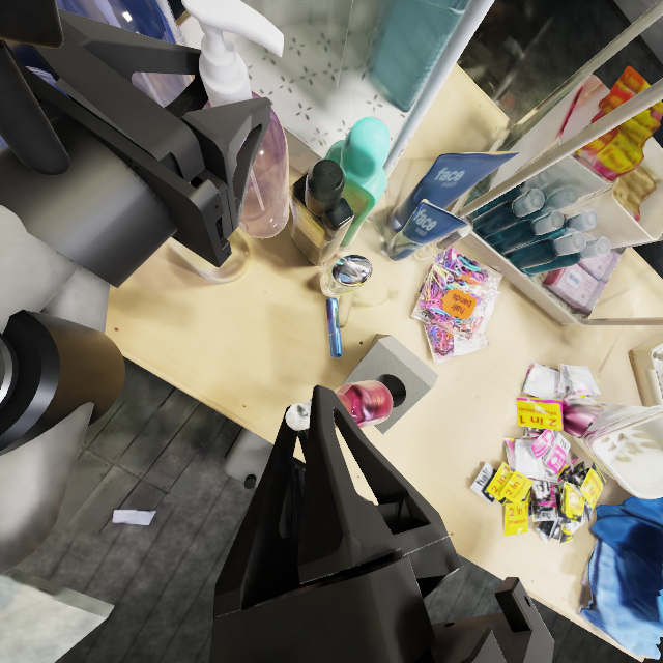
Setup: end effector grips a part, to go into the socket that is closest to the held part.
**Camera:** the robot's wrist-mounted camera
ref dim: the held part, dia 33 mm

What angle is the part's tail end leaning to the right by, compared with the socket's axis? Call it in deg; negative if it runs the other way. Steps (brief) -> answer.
Leading end at [376, 400]
50 mm back along its center line: [338, 408]
If it were straight, that would be at [348, 426]
The difference has a component of 11.4 px to the left
At about 1.42 px/mm, that's 11.4 / 1.42 = 8.0 mm
Its tail end leans asin(8.0 / 50) = 9° that way, so its leading end points to the right
So: -9

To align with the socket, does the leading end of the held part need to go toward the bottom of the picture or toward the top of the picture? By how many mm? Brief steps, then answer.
Leading end at [376, 400], socket at [388, 390]
Gap along the axis ≈ 53.5 mm
Pushed straight in, it lands at [394, 383]
Its miss has a component of 8.6 px toward the top of the picture
Scale that way ≈ 0.95 px/mm
Offset = 8.6 / 0.95 = 9.1 mm
So: Down, 9.1 mm

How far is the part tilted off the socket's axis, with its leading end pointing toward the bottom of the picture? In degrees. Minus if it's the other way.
11
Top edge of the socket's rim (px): [389, 374]
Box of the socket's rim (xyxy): [372, 374, 406, 407]
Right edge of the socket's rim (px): [406, 394]
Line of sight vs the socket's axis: 25 deg
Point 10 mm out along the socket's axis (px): [385, 393]
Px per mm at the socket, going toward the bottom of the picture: 0.9
